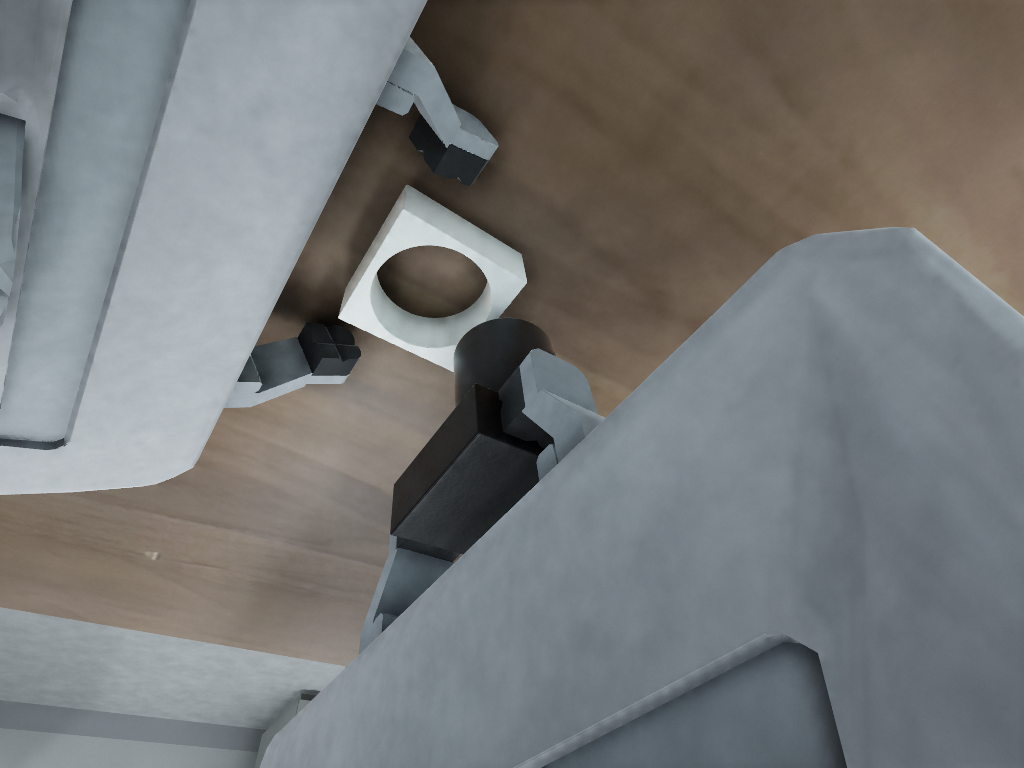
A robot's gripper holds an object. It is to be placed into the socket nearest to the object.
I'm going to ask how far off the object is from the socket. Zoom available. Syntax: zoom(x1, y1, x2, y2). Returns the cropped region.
zoom(290, 200, 700, 610)
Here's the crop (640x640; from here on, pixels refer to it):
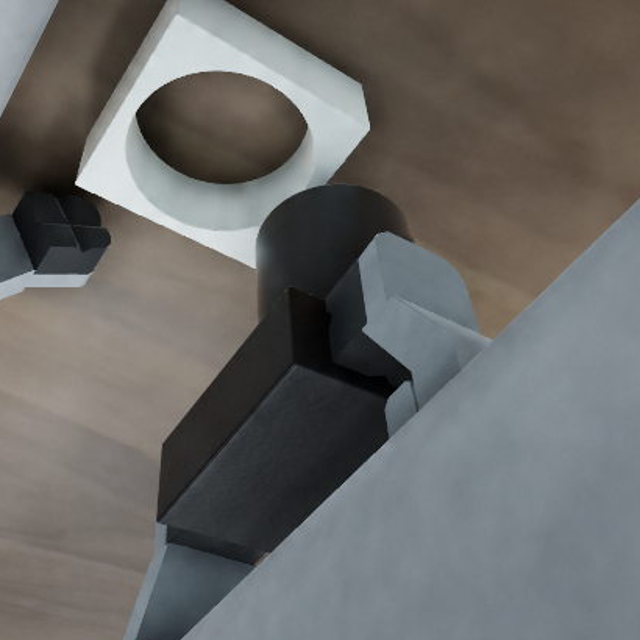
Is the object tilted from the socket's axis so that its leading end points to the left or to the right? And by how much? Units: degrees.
Left, 1°
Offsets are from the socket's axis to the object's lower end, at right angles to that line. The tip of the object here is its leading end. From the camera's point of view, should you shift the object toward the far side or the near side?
The near side
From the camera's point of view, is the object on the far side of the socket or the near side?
The far side
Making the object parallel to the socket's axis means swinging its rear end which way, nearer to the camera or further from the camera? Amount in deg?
0°
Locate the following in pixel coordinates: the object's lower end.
(334, 247)
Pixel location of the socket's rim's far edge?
(228, 230)
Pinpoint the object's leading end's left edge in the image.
(254, 251)
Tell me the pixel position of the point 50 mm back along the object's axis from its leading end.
(357, 417)
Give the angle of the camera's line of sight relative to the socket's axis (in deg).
33°
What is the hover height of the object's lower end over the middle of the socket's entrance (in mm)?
10 mm
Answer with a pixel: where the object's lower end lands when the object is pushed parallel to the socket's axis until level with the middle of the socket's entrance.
(331, 222)
